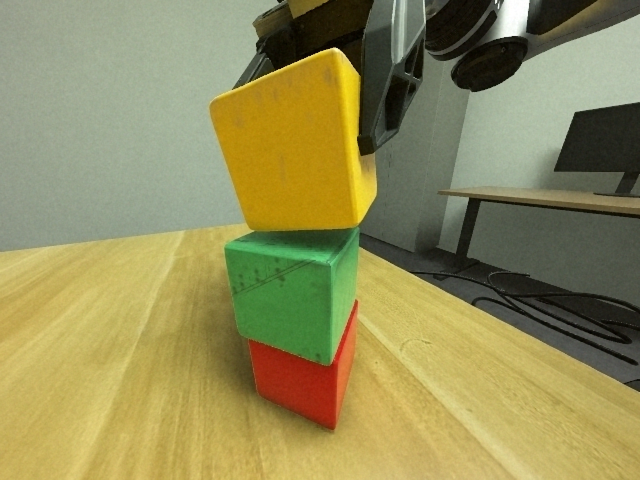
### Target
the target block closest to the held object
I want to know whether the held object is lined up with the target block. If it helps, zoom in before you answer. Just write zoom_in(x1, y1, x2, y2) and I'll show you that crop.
zoom_in(150, 50, 410, 310)
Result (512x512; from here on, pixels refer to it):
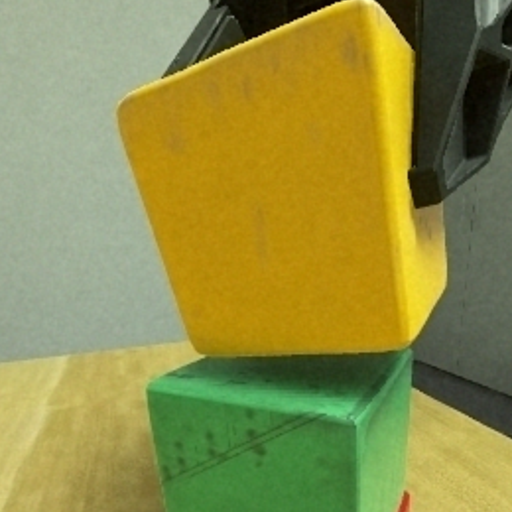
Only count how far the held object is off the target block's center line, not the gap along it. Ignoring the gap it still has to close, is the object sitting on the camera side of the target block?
No
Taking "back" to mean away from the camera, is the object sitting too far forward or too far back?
too far back
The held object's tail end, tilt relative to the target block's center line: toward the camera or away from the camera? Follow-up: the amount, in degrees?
2 degrees toward
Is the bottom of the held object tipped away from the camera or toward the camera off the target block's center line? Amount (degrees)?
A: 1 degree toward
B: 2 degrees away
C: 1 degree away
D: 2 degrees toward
B
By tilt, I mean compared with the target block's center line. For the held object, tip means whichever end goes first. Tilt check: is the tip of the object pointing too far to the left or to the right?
right
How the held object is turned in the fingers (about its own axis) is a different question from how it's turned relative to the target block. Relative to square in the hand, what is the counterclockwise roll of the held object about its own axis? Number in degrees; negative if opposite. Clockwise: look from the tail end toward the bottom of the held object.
1
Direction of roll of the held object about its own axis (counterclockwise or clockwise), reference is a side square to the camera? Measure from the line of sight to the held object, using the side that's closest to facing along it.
Clockwise
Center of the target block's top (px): (295, 361)
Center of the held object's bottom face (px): (333, 320)
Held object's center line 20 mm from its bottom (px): (314, 214)
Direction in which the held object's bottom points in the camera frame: [0.18, 0.91, 0.38]
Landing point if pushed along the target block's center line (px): (334, 355)
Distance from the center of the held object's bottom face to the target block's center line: 9 mm
